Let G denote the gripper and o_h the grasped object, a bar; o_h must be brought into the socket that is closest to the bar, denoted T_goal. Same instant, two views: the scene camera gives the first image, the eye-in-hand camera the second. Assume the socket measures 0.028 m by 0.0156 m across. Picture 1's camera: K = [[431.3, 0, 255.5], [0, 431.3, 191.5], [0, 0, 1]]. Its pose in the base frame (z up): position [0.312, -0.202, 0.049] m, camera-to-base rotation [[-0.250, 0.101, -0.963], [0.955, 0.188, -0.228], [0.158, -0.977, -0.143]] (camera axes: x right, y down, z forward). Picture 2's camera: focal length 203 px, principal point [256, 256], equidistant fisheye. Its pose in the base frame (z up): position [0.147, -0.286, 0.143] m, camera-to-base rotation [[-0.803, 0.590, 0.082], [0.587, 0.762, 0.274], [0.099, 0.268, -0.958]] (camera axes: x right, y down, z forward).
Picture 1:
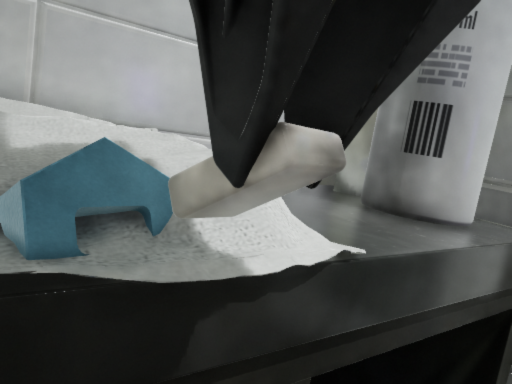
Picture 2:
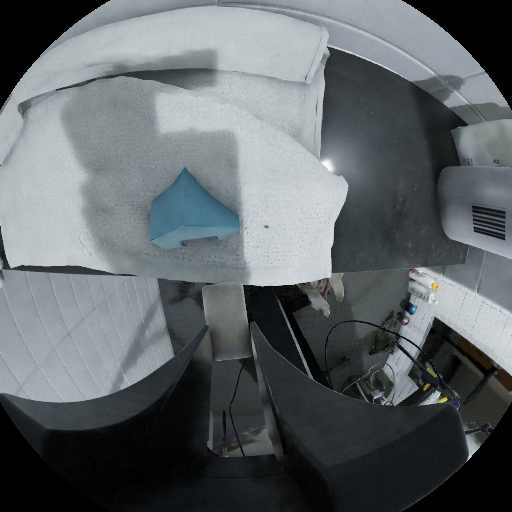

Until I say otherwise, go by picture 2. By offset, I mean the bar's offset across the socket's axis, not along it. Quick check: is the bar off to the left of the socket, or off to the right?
It's off to the right.
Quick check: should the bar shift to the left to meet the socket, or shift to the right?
It should shift to the left.
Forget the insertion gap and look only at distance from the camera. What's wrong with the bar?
Too close to the camera.
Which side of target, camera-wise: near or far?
Near.
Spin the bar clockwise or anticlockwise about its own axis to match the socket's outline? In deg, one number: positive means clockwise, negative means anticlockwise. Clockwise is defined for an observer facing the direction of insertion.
-1
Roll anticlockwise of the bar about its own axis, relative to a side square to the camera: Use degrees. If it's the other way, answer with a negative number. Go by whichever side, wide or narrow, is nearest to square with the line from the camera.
6
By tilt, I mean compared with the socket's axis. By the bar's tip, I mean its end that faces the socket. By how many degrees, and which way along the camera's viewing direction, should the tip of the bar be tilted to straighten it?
3° toward the camera
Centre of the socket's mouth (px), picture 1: [116, 228]
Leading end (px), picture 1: [199, 198]
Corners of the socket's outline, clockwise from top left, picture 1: [73, 207], [149, 205], [154, 247], [78, 255]
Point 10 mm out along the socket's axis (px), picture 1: [130, 222]
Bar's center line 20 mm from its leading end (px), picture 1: [242, 179]
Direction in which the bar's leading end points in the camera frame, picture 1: [-0.69, 0.29, 0.66]
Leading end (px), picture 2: [222, 283]
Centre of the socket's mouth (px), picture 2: [198, 241]
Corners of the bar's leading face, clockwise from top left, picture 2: [201, 285], [241, 280], [241, 282], [205, 287]
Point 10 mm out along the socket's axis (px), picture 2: [199, 255]
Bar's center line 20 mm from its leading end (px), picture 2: [226, 315]
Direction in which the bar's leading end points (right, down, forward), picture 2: [-0.15, -0.96, 0.22]
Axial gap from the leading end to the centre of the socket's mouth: 30 mm
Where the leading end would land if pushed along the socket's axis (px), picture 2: [217, 237]
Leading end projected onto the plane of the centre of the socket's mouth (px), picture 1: [149, 218]
